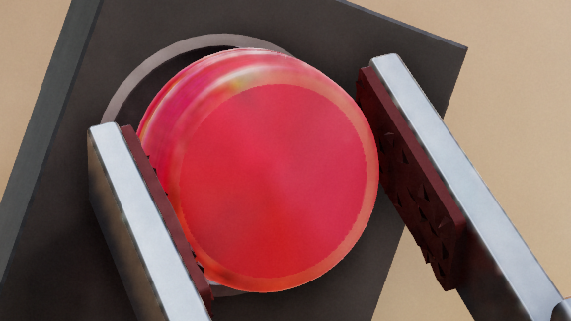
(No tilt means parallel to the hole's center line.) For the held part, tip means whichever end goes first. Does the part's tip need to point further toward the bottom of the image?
Yes

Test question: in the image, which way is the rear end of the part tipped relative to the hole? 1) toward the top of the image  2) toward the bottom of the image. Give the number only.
2

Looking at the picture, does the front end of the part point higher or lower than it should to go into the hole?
higher

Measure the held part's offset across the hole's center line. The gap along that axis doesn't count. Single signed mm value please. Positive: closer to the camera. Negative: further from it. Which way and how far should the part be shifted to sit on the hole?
2

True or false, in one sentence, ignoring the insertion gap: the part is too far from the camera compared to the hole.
True, it is too far from the camera.

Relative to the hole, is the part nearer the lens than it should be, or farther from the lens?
Farther

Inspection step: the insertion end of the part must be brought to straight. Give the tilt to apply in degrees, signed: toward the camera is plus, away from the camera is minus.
-2°

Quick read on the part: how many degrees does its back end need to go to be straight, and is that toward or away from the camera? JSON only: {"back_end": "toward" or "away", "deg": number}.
{"back_end": "toward", "deg": 2}

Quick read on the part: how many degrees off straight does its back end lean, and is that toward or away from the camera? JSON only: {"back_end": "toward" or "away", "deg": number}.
{"back_end": "away", "deg": 2}

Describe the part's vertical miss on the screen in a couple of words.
Too far up

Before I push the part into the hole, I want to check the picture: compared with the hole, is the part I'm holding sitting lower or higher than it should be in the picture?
higher

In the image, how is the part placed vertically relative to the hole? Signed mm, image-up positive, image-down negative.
+2 mm
